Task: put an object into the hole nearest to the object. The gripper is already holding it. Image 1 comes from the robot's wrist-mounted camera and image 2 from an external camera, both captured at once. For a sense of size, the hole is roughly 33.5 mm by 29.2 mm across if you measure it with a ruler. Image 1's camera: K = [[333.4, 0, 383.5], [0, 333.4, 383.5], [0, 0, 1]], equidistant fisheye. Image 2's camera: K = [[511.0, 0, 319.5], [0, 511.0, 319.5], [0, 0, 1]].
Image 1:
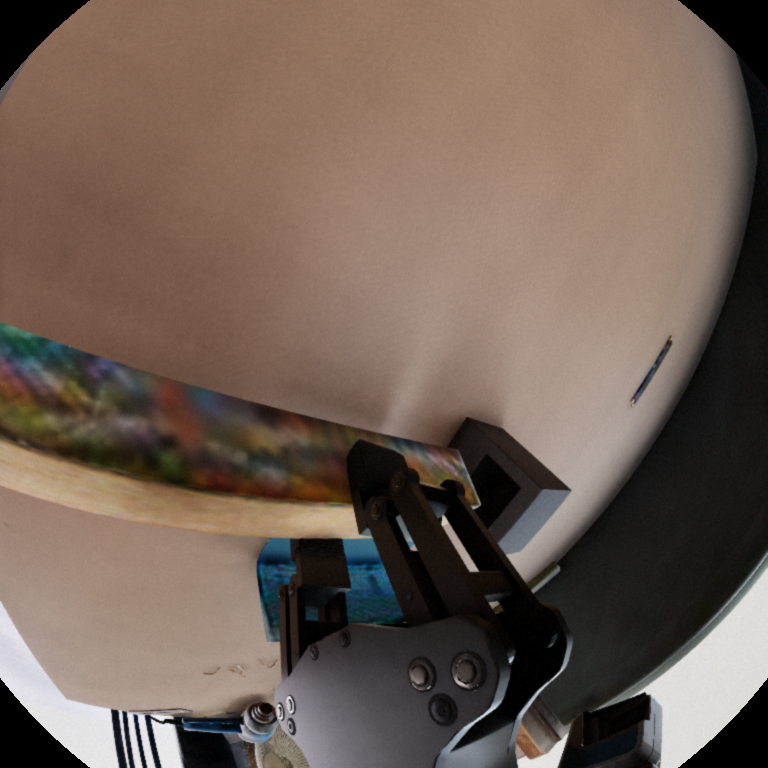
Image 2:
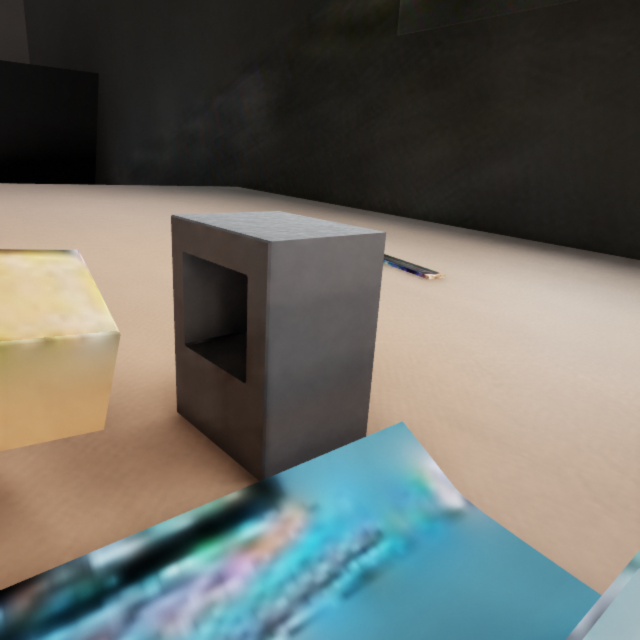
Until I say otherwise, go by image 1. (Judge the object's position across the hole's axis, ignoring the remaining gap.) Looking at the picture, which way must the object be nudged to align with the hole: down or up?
Up
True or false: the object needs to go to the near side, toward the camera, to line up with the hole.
True
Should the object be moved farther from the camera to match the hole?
No
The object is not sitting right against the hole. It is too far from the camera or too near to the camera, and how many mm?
Too far from the camera, by 1 mm.
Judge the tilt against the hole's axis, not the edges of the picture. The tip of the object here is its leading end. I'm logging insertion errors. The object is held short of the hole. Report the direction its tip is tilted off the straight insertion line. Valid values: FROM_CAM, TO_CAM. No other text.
FROM_CAM
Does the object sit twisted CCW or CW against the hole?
It sits twisted 21° CW.
